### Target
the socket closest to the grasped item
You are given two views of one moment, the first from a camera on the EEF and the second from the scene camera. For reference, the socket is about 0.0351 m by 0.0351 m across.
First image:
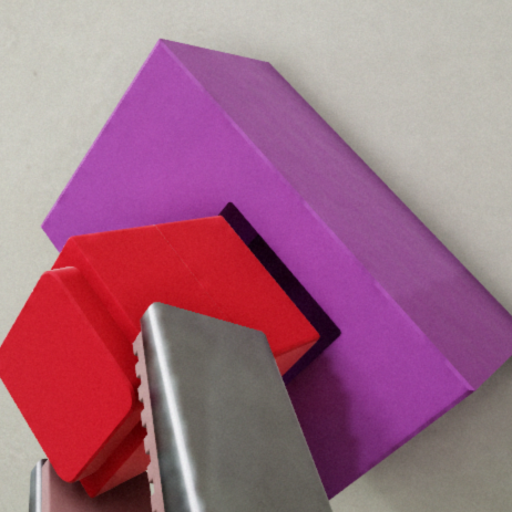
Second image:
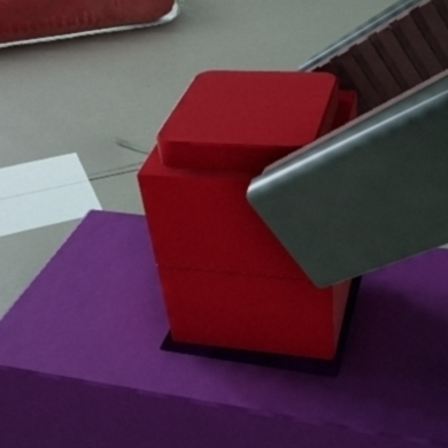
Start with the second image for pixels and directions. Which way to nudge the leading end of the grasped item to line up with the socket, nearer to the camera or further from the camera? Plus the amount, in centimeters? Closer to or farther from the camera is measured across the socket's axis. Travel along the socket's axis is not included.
0.00 cm
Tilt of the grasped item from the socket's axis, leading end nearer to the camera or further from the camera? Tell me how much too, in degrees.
3° further
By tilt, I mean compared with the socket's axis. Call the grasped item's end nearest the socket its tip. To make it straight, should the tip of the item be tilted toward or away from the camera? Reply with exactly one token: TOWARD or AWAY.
TOWARD
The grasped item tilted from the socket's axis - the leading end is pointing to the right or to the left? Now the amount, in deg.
3° right
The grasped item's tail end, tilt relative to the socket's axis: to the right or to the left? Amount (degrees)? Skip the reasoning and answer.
3° left
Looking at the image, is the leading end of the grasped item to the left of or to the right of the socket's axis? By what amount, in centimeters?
0.04 cm right
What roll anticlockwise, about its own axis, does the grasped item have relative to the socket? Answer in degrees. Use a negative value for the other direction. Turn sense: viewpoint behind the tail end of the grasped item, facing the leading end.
1
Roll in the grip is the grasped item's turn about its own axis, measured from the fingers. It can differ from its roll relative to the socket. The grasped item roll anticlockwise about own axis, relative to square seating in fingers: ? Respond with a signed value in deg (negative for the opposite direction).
-1
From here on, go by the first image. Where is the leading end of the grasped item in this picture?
[226, 323]
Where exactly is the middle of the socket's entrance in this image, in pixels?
[232, 319]
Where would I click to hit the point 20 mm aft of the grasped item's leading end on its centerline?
[158, 345]
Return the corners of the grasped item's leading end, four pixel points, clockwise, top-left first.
[221, 213], [321, 336], [230, 427], [147, 312]
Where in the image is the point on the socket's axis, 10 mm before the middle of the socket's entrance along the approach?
[204, 328]
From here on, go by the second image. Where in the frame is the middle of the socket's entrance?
[267, 306]
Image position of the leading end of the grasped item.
[269, 295]
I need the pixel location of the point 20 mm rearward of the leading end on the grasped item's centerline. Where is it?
[261, 216]
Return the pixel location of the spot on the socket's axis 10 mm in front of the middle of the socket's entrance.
[266, 267]
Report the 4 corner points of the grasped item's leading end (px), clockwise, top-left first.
[216, 242], [357, 253], [333, 360], [171, 341]
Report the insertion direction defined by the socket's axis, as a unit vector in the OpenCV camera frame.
[0.05, 0.81, 0.58]
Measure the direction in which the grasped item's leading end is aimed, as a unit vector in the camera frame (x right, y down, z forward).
[0.10, 0.77, 0.62]
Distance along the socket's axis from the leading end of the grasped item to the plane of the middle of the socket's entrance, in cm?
0.29 cm
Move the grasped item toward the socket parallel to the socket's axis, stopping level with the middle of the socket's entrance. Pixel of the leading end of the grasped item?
[269, 306]
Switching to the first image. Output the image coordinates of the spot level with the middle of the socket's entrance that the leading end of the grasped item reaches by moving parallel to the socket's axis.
[233, 320]
